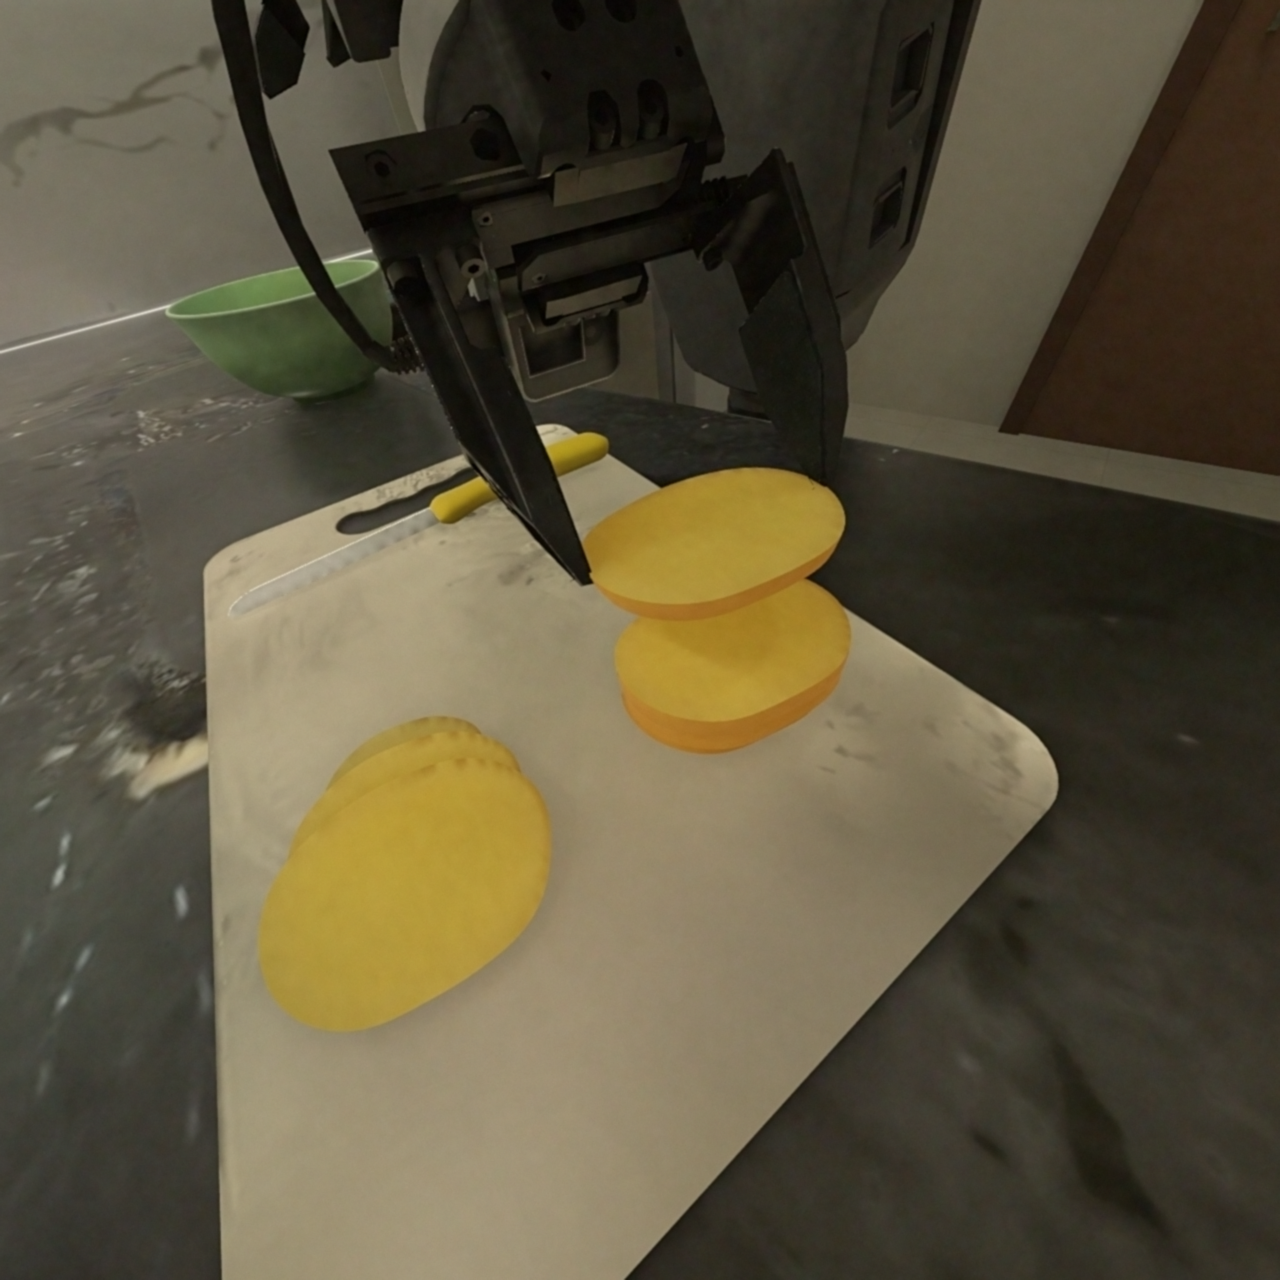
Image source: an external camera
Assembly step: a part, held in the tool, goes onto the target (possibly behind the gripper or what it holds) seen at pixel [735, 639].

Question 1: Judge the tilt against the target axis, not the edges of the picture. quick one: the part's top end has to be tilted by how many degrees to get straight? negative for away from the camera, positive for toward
+2°

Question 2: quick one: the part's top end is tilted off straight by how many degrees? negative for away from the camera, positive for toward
-2°

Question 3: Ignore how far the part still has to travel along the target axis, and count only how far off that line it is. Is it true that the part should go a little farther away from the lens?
No

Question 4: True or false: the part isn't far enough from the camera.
False

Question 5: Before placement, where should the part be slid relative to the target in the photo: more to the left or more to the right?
It should be slid more to the right.
